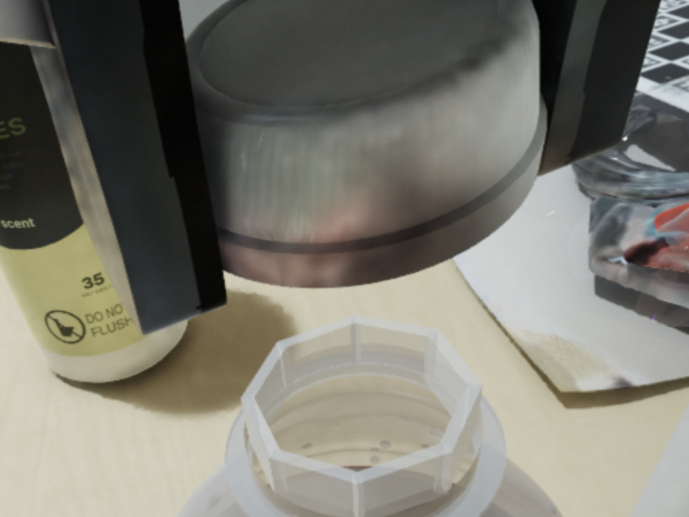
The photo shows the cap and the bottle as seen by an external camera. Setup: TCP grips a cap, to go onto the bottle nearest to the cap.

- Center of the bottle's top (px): [356, 390]
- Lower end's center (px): [343, 168]
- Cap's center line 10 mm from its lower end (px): [340, 45]
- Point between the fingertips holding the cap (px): [324, 200]
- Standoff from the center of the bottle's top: 24.4 mm
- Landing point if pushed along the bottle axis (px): [349, 376]

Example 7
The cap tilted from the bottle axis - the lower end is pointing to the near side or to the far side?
Far side

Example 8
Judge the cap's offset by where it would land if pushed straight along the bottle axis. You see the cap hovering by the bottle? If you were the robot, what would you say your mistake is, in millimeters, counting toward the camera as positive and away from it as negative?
-2.3 mm

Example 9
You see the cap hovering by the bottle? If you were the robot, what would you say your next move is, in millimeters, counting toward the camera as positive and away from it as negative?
+2.3 mm
